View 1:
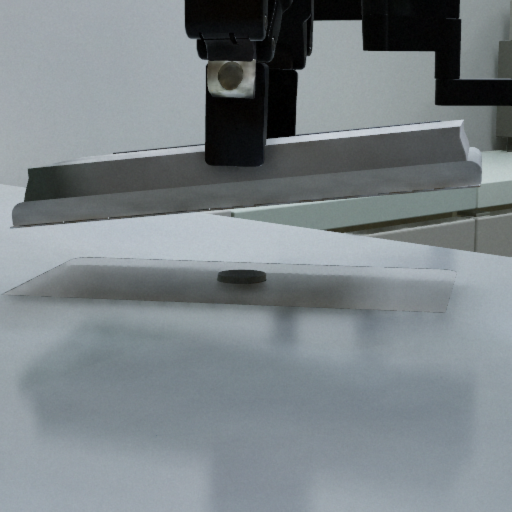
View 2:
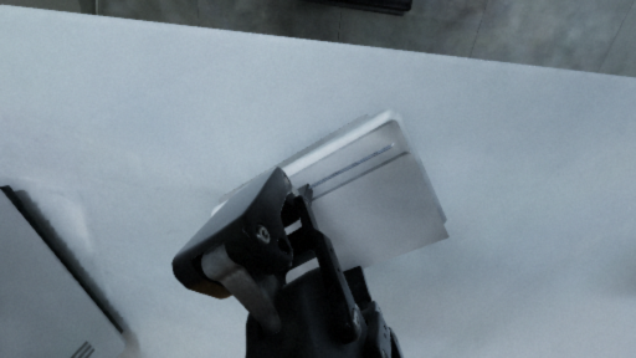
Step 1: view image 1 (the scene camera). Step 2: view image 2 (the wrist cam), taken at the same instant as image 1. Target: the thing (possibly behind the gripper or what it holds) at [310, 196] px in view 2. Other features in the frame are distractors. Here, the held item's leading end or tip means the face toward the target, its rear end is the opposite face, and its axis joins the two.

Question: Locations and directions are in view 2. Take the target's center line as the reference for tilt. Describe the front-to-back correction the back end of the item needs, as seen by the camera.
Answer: Leaning toward the camera
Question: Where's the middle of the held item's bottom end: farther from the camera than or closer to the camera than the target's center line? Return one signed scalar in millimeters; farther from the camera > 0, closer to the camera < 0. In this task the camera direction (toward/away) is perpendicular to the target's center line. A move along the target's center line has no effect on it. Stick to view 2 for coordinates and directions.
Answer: -1
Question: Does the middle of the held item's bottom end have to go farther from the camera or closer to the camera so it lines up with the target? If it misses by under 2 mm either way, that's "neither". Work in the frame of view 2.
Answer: neither
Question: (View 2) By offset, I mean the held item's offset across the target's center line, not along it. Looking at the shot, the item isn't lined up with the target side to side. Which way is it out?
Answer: Right
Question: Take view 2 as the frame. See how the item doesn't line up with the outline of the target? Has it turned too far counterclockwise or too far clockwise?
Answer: counterclockwise
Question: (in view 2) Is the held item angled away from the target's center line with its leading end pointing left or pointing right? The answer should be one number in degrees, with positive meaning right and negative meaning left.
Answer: +6
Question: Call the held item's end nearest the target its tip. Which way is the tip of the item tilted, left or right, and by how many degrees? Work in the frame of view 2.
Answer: Right, 6 degrees
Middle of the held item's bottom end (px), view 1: [260, 195]
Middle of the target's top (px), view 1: [240, 281]
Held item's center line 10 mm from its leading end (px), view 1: [258, 171]
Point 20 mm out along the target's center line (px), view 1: [240, 233]
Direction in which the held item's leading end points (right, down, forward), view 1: [0.10, 0.99, 0.13]
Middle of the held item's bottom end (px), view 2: [320, 213]
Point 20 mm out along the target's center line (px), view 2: [309, 205]
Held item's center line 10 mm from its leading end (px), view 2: [319, 219]
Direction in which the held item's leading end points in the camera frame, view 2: [0.11, -0.38, 0.92]
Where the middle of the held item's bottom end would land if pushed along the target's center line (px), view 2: [320, 195]
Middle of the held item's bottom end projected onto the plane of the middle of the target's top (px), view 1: [260, 284]
